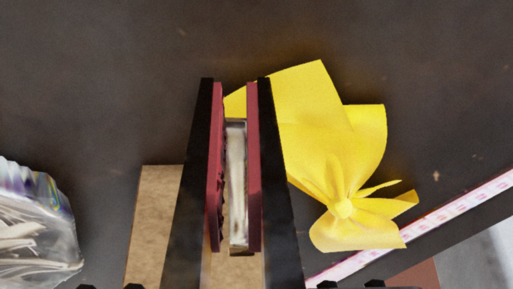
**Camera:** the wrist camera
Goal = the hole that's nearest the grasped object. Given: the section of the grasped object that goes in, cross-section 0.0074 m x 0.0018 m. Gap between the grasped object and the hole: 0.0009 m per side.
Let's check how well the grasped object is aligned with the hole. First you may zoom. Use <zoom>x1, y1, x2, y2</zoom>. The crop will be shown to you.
<zoom>160, 159, 290, 289</zoom>
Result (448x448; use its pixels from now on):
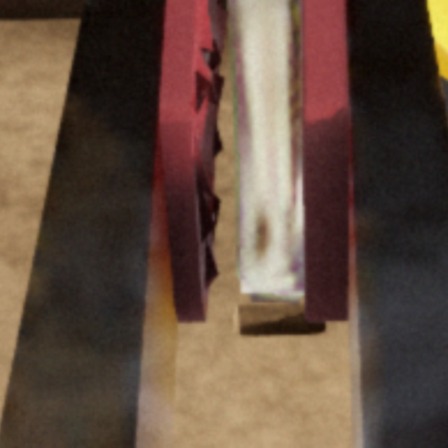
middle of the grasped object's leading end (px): (275, 300)
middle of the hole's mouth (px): (279, 319)
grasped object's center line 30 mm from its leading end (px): (265, 24)
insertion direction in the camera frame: [0.00, 0.66, 0.75]
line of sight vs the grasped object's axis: 53 deg
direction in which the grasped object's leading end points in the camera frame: [0.01, 0.89, 0.45]
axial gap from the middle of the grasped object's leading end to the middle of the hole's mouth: 6.3 mm
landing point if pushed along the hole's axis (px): (277, 333)

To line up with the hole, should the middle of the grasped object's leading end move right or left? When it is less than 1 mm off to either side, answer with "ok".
ok

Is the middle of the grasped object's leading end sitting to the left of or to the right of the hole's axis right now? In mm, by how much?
left, 0.3 mm

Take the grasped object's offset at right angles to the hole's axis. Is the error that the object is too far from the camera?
No

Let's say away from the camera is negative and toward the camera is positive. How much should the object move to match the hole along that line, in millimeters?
-1.5 mm

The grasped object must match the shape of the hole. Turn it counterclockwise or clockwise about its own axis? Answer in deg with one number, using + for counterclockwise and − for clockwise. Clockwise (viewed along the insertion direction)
6

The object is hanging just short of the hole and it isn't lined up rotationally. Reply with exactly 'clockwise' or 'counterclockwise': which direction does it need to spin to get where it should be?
counterclockwise

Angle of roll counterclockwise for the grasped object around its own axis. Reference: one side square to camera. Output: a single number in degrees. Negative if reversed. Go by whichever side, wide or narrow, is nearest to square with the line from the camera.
-9

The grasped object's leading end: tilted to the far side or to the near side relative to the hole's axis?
near side

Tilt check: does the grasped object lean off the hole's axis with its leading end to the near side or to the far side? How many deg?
near side, 22 deg
